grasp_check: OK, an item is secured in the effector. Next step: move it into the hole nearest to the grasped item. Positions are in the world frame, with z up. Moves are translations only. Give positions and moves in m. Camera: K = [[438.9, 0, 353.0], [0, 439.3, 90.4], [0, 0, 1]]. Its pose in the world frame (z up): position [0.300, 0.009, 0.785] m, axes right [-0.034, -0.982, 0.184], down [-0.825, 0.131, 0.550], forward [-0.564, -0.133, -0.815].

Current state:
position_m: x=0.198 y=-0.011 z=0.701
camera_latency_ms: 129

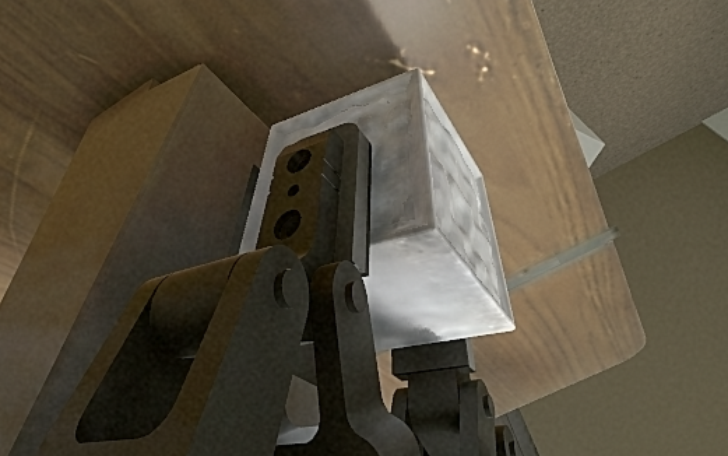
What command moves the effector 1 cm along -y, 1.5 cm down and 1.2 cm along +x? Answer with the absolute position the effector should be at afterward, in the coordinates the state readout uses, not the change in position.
x=0.210 y=-0.021 z=0.686
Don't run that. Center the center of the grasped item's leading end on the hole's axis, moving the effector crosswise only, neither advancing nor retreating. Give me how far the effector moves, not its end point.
x=-0.009 y=-0.003 z=0.005
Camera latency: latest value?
129 ms
